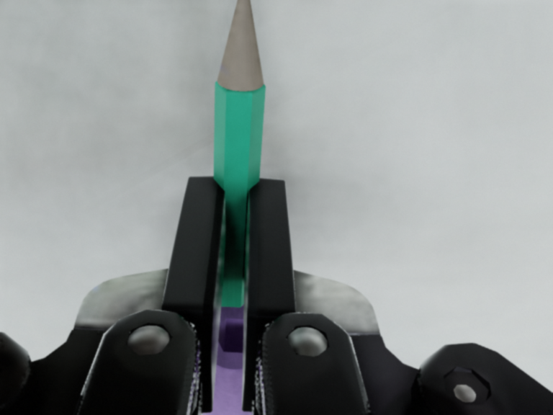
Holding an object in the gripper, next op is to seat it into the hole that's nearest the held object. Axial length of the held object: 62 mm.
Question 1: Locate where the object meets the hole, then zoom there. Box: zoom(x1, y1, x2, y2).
zoom(110, 175, 350, 415)
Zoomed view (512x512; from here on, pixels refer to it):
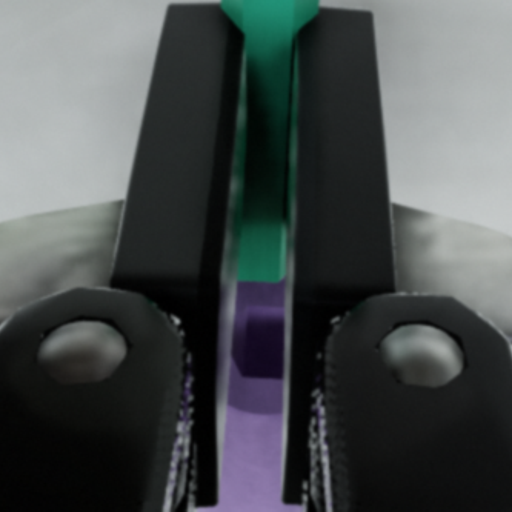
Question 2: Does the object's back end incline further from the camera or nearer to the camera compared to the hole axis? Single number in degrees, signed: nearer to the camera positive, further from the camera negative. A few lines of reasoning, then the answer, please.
Leading end at (259, 258)
20 mm back along its center line: (266, 94)
If it were straight, that would be at (267, 147)
The difference has a component of 58.7 px further from the camera
At about 9.34 px/mm, that's 58.7 / 9.34 = 6.3 mm
Its back end leans asin(6.3 / 20) = 18° that way, so its leading end points nearer to the camera
Answer: -18
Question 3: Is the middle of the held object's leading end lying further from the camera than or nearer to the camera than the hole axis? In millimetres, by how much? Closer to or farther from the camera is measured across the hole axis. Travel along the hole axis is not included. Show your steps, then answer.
Leading end at (259, 258), hole at (267, 341)
Gap along the axis ≈ 10.5 mm
Pushed straight in, it lands at (255, 305)
Its miss has a component of 35.7 px further from the camera
Scale that way ≈ 8.79 px/mm
Offset = 35.7 / 8.79 = 4.1 mm
Answer: 4.1 mm further
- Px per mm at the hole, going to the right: 9.6
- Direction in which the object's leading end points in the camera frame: [-0.07, 0.82, 0.57]
